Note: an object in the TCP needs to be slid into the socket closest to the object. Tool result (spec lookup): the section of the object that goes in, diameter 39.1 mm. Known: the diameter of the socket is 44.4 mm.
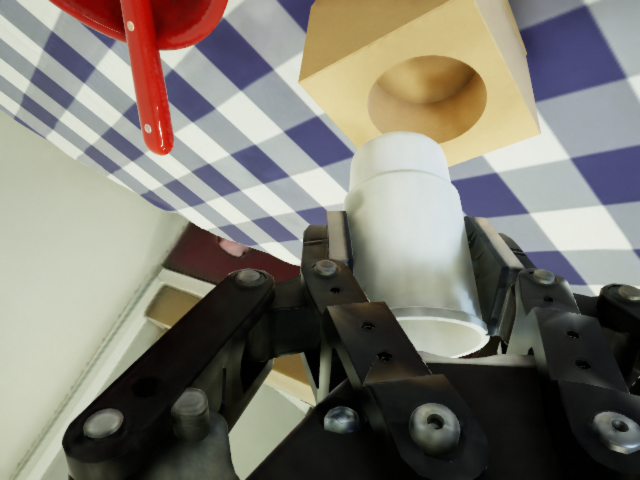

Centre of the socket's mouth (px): (425, 104)
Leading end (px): (397, 155)
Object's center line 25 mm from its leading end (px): (401, 215)
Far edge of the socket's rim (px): (424, 145)
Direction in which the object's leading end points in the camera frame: [0.02, -0.88, 0.48]
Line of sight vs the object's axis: 52°
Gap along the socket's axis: 25.0 mm
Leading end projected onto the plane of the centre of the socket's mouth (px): (397, 106)

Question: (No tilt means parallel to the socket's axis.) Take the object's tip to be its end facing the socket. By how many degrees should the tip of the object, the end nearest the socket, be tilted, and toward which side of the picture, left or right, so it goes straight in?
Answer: 3° to the right

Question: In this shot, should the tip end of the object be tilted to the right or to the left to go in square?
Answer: It should be tilted to the right.

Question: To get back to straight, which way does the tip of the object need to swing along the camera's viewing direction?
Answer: Away from the camera

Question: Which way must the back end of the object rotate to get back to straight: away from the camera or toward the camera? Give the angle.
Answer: Toward the camera, 5°

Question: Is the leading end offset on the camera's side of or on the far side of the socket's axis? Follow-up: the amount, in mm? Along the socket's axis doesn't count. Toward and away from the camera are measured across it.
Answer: 0.2 mm to the far side
